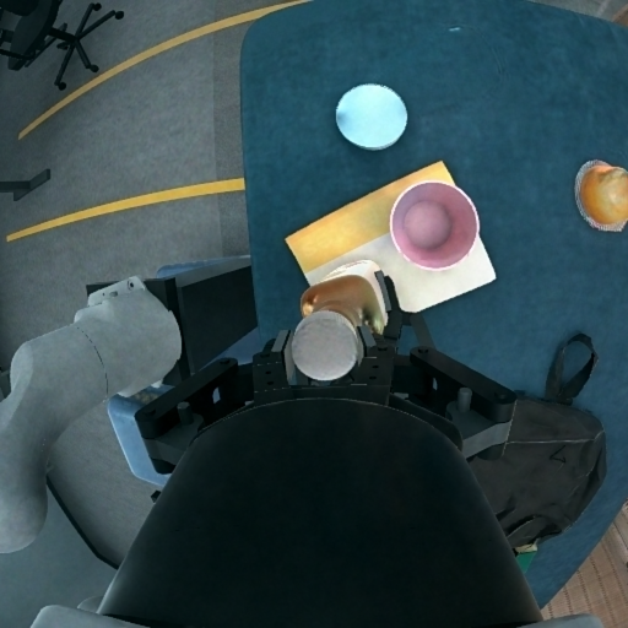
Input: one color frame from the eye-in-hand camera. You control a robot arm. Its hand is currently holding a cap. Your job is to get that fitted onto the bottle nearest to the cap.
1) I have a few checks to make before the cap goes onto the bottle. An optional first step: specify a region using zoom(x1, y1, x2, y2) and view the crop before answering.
zoom(270, 240, 400, 370)
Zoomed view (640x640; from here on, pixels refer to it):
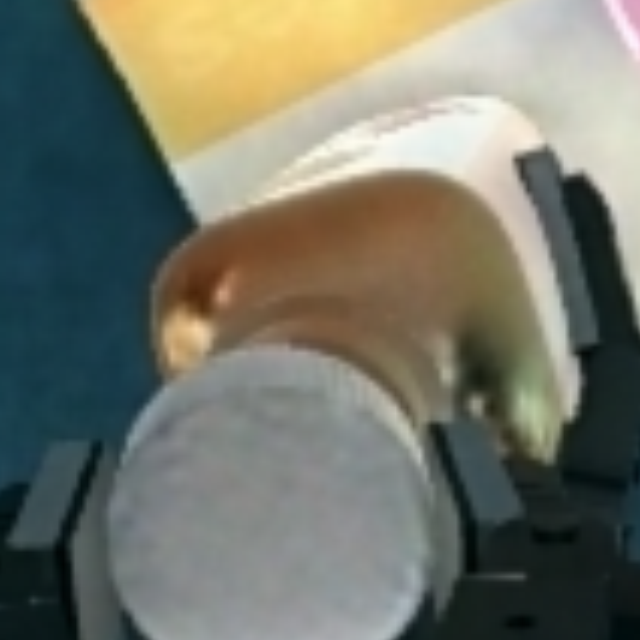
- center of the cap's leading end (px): (272, 494)
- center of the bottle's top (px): (301, 449)
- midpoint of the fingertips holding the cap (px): (272, 525)
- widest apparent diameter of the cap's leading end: 309 px
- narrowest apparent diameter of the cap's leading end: 287 px
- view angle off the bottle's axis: 21.8 degrees
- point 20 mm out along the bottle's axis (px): (269, 500)
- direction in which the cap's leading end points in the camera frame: [0.03, -0.27, 0.96]
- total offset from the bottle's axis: 0 mm
